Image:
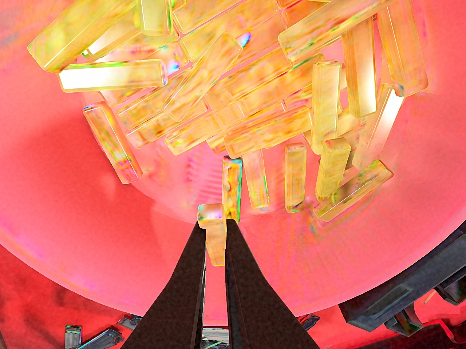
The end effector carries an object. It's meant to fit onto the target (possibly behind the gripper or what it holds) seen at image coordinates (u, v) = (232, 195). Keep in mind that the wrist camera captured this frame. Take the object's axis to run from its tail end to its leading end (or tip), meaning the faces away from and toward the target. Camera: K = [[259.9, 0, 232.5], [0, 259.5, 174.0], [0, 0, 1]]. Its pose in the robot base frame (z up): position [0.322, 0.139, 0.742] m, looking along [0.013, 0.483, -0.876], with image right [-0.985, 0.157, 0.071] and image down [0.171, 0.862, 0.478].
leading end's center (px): [216, 229]
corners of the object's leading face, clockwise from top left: [197, 203], [223, 200], [232, 250], [212, 252]
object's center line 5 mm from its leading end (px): [217, 241]
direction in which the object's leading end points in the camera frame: [-0.06, -0.72, 0.69]
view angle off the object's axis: 58 deg
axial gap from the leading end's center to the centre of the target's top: 25.1 mm
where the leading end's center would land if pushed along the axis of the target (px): [216, 195]
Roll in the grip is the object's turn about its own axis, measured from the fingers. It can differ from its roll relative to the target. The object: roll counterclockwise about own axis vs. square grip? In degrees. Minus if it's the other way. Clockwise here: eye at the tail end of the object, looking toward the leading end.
9
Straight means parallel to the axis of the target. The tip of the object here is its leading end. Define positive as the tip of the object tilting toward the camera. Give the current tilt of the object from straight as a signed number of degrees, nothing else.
18
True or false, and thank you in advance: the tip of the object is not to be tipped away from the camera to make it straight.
False
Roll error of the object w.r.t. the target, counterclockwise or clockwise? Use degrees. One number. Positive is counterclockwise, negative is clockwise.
8
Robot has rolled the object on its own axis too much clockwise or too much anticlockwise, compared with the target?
anticlockwise
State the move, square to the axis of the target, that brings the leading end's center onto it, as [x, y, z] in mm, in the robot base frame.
[-7.7, 1.4, 0.0]
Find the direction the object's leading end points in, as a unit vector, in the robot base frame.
[-0.06, -0.30, -0.95]
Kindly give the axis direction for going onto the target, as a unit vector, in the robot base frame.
[0.00, 0.00, -1.00]
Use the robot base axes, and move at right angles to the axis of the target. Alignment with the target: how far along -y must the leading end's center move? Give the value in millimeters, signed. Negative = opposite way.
-1.4
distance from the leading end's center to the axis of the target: 7.9 mm
